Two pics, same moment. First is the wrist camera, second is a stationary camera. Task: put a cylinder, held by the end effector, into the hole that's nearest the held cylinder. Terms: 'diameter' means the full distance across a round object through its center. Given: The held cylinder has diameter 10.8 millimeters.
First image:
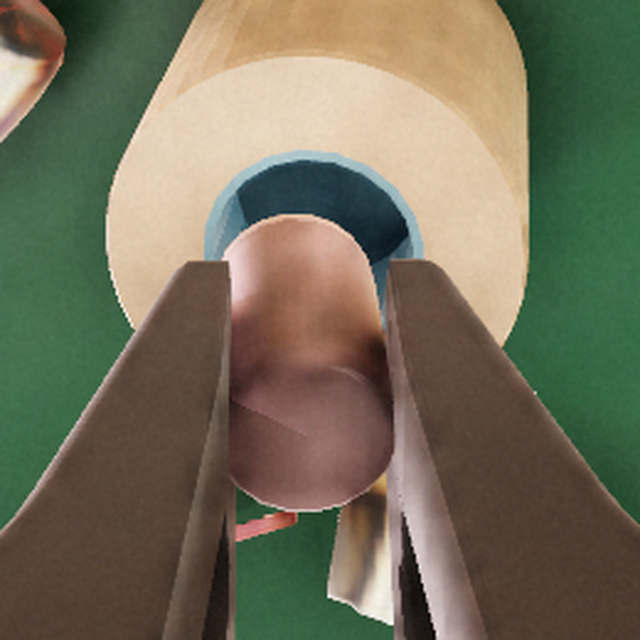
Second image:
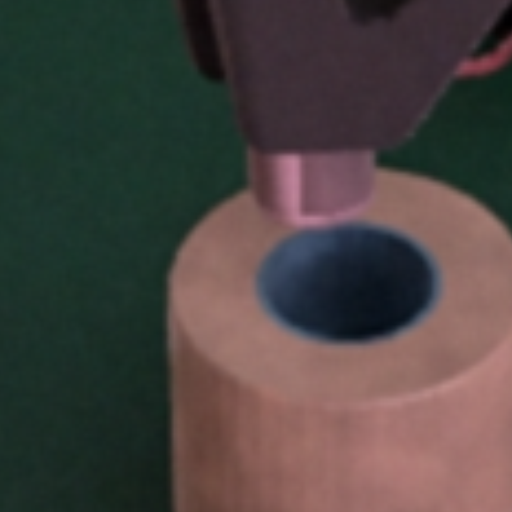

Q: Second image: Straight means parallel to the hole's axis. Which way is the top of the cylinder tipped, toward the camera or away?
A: away
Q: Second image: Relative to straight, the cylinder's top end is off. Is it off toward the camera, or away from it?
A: away
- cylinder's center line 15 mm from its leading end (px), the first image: [303, 400]
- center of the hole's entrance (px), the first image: [313, 252]
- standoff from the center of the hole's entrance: 10.5 mm
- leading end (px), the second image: [314, 201]
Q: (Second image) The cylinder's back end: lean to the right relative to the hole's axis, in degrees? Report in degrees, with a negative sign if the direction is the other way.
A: -3
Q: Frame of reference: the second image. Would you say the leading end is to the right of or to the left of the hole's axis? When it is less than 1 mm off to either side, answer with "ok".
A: left
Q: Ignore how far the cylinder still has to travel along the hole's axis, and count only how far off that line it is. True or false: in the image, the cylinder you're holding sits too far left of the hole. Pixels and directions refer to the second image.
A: True
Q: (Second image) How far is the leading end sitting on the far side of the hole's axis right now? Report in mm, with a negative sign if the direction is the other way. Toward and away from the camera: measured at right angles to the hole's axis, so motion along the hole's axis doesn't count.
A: -1.3
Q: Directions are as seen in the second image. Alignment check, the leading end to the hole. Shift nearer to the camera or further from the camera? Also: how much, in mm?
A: further, 1.3 mm
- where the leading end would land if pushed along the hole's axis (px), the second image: [316, 293]
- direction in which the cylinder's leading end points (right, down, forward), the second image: [0.06, 0.82, 0.57]
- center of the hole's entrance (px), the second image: [349, 283]
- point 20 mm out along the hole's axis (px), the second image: [346, 108]
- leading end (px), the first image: [293, 280]
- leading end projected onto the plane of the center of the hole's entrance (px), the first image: [310, 213]
